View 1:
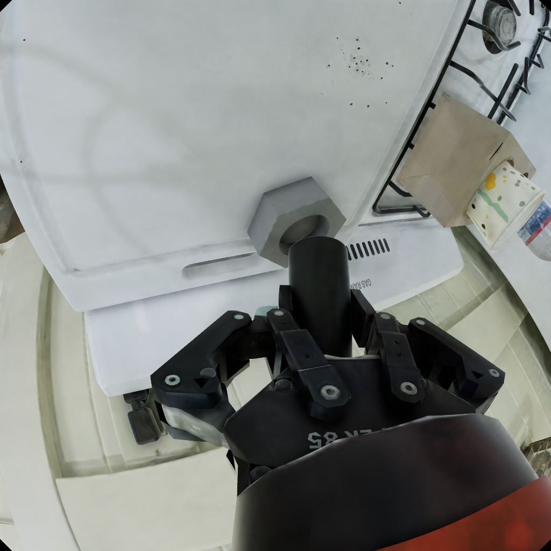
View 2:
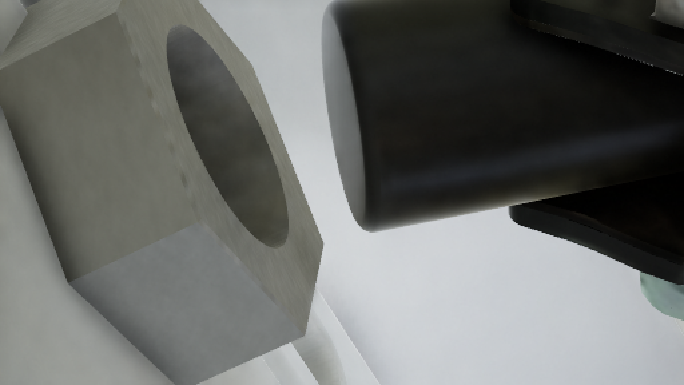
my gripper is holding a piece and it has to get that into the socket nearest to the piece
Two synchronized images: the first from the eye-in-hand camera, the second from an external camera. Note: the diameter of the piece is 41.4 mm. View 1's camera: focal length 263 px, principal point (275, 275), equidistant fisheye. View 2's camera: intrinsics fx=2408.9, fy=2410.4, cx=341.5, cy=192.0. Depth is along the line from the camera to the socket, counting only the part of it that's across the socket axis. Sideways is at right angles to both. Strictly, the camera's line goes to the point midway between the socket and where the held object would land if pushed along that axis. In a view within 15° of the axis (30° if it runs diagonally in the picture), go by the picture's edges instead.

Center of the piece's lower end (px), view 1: (317, 251)
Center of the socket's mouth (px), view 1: (305, 236)
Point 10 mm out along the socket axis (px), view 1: (311, 245)
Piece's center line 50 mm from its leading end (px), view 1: (319, 321)
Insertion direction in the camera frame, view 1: [-0.40, -0.77, 0.49]
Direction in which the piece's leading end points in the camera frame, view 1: [0.05, -0.89, 0.46]
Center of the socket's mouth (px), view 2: (229, 135)
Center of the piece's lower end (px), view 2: (342, 117)
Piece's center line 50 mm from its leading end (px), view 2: (618, 73)
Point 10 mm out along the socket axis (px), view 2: (278, 112)
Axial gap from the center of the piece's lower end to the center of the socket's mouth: 0.021 m
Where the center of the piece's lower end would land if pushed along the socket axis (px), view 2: (236, 167)
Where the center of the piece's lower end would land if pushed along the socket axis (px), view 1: (304, 231)

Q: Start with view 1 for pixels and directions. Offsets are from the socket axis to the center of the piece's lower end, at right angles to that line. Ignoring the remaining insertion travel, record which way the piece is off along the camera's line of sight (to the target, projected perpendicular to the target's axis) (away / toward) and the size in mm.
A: Toward, 7 mm

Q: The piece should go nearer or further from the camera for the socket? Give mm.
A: Further, 7 mm.

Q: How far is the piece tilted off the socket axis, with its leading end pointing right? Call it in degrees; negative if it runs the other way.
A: 26

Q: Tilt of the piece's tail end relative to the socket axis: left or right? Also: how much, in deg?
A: Left, 26°

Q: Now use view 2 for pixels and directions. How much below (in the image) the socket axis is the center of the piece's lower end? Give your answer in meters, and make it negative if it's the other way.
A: 0.006

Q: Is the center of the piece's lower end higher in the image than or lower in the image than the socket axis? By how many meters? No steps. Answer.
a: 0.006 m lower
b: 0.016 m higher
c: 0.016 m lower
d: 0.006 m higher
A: a
